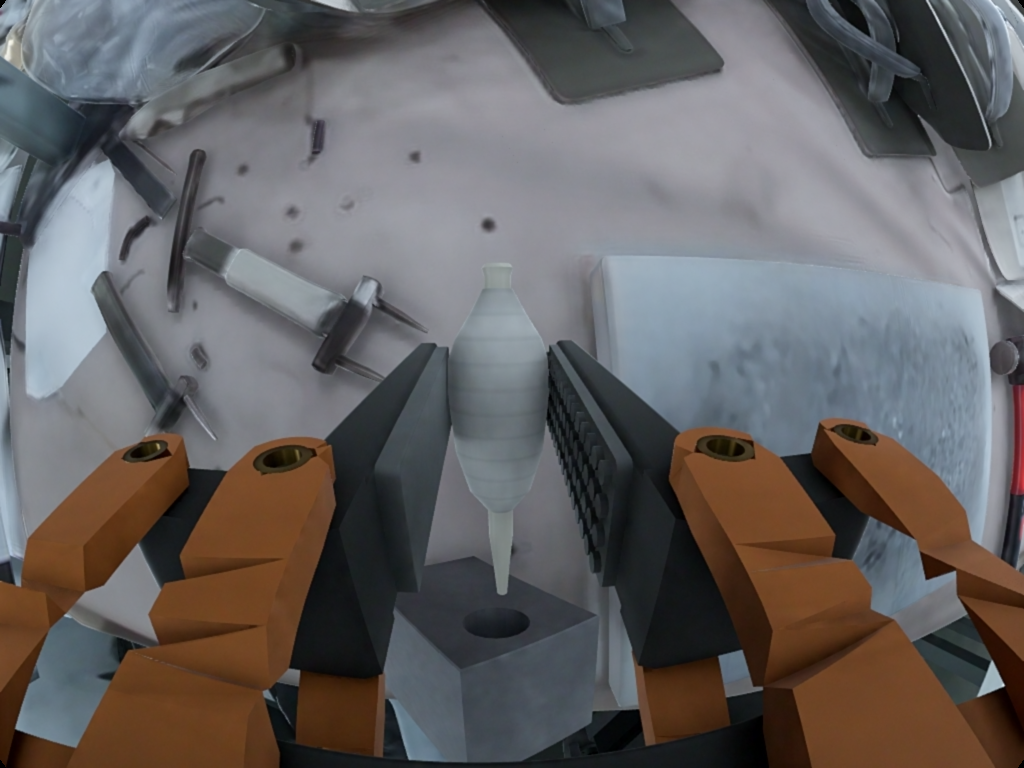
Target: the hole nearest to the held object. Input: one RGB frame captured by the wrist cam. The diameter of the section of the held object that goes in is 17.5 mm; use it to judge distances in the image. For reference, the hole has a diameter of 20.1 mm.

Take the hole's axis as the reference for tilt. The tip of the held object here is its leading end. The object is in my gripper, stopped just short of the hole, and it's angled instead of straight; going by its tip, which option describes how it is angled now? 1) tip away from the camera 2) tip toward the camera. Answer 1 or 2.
1

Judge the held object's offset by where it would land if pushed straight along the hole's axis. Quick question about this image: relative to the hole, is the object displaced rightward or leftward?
It's displaced rightward.
